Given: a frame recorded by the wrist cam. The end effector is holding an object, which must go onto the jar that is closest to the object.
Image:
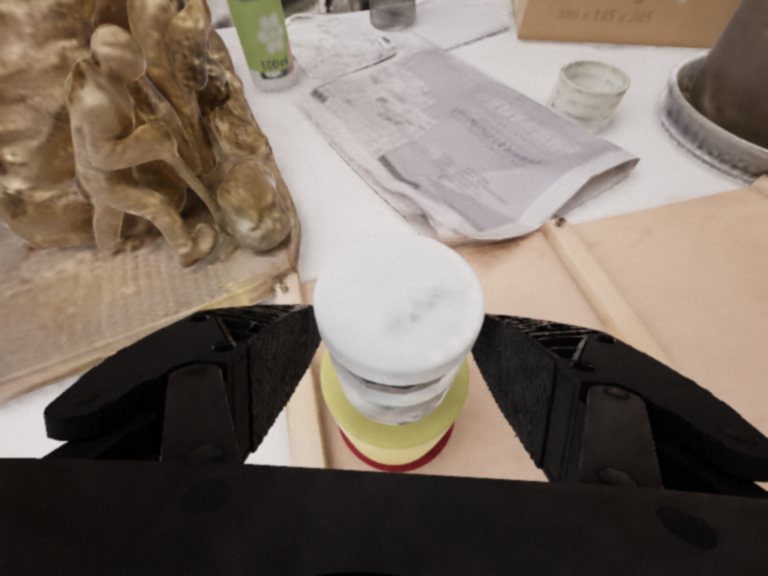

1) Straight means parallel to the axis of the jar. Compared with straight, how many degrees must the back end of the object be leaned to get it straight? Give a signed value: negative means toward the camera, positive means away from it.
-6°
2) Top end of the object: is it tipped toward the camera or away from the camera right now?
away
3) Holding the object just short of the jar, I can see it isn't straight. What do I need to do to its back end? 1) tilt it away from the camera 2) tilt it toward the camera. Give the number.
2
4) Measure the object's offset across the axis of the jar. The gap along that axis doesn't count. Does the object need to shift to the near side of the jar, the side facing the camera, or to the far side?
near
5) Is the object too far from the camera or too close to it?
Too far from the camera, by 0.8 mm.
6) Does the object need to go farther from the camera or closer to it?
Closer to the camera, by 0.8 mm.
